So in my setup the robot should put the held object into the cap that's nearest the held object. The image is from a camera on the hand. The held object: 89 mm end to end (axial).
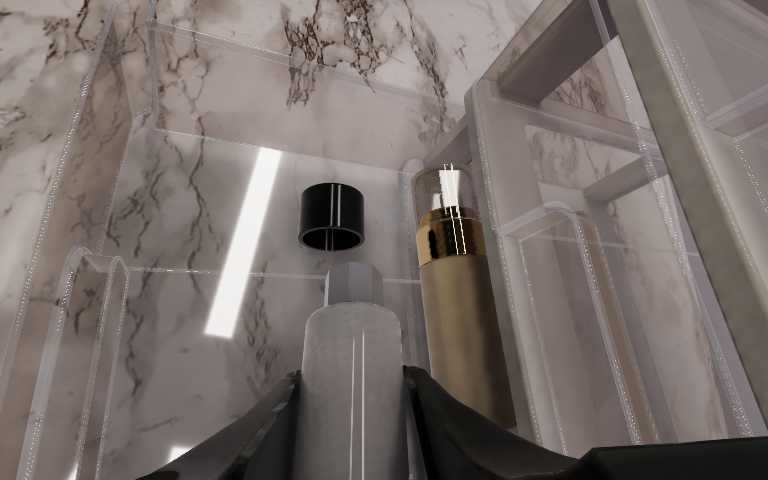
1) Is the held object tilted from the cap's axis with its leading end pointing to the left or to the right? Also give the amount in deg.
right, 1.2°

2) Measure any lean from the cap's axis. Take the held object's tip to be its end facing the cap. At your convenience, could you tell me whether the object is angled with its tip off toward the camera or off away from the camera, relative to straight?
Away

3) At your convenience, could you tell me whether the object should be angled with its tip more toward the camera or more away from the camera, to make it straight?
Toward

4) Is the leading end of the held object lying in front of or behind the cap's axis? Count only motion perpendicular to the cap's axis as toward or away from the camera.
in front

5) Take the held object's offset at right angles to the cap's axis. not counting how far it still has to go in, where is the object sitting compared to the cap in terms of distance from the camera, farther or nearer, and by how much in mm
nearer, 4.3 mm

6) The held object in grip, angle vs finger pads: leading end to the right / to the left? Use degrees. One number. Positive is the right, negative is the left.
+1.7
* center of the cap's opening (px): (331, 240)
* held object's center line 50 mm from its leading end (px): (352, 410)
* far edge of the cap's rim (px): (332, 250)
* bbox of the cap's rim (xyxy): [302, 228, 360, 250]
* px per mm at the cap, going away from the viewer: 0.9
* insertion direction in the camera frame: [-0.03, -0.93, 0.38]
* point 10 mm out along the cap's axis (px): (331, 262)
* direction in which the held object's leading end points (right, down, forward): [-0.03, -0.80, 0.60]
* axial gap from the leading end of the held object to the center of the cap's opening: 1.75 cm
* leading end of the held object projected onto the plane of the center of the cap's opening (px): (353, 236)
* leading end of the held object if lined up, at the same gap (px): (331, 280)
